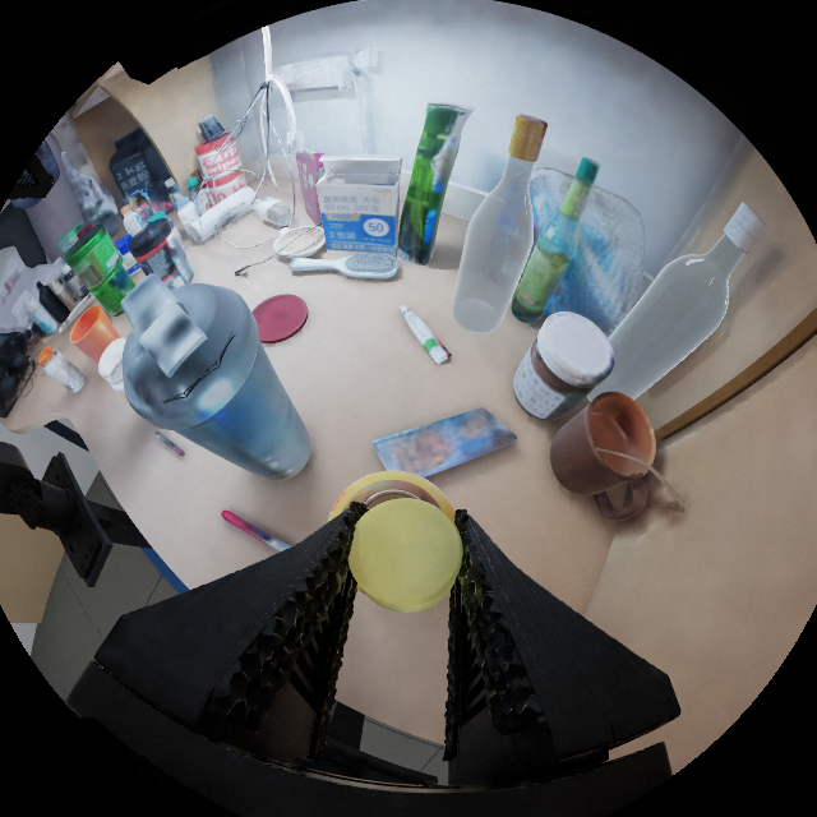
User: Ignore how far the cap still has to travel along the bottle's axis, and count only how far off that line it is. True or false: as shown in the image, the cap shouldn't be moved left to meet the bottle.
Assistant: False

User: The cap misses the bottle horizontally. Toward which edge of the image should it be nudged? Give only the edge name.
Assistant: left

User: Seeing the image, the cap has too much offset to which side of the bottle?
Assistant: The right

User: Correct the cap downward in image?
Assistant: No

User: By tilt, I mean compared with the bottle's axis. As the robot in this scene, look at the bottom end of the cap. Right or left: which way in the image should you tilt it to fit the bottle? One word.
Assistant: left

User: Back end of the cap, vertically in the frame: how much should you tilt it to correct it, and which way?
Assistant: 16°, down

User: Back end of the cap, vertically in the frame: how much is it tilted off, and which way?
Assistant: 16°, up
